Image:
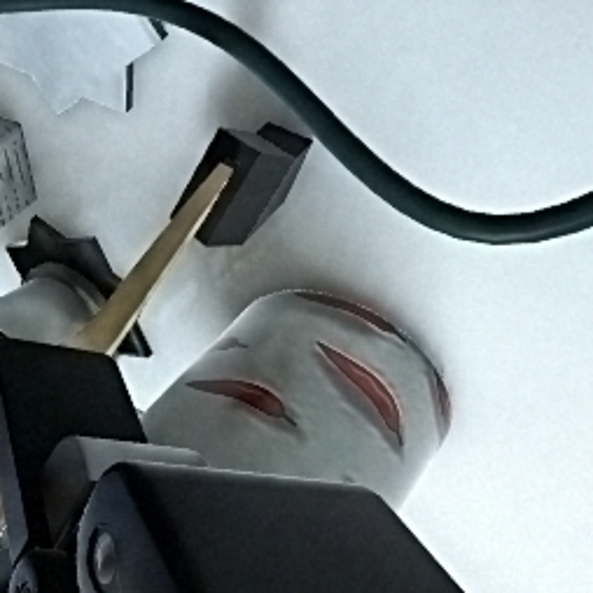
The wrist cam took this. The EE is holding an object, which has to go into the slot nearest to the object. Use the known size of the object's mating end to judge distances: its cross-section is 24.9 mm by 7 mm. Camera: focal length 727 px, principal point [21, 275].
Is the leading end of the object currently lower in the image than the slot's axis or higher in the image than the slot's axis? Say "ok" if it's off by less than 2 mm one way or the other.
ok
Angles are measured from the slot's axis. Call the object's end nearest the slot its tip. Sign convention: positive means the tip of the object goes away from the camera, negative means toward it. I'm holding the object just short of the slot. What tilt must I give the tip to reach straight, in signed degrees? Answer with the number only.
-23
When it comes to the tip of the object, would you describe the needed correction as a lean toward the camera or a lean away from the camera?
Toward
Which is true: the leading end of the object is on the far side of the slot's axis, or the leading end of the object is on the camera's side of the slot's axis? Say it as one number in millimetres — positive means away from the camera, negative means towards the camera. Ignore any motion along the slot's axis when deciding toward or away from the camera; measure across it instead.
-1
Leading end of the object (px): [215, 186]
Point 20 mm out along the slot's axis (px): [195, 182]
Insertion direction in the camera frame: [0.72, -0.04, 0.69]
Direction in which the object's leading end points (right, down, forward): [0.40, -0.34, 0.85]
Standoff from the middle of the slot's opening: 4 mm
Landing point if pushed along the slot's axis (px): [220, 187]
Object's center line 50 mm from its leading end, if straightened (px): [152, 181]
